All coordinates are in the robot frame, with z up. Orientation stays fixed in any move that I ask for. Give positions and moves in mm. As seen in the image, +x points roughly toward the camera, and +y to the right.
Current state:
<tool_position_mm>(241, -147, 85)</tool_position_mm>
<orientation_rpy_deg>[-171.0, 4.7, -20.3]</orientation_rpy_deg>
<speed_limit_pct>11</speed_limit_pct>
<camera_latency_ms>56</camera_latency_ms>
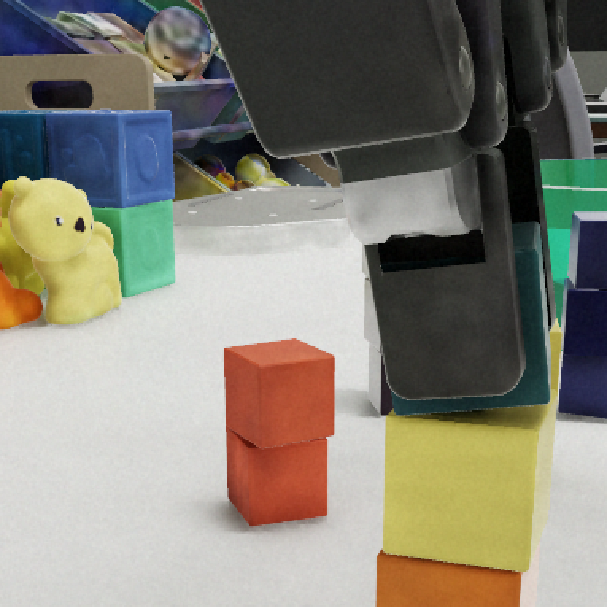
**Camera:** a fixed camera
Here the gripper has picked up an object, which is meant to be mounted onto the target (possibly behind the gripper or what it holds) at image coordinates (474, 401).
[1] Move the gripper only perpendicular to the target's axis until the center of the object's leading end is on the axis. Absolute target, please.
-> (241, -147, 85)

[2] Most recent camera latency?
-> 56 ms

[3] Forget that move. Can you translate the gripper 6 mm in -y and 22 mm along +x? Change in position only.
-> (22, -6, 0)
